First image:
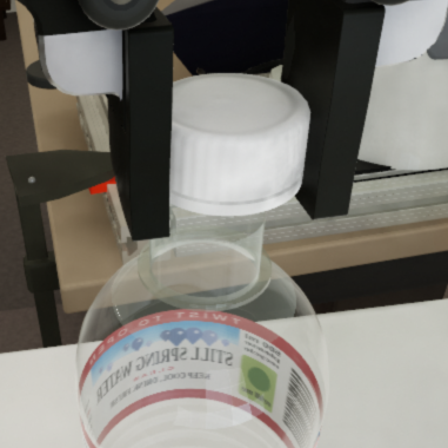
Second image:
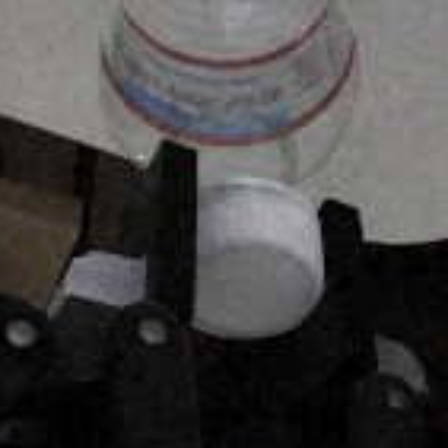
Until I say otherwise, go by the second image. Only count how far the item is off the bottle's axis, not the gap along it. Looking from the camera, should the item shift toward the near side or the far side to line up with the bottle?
Far side
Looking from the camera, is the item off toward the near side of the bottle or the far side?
Near side
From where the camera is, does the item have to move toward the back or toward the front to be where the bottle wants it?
back
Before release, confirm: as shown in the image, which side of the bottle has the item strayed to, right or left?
Right
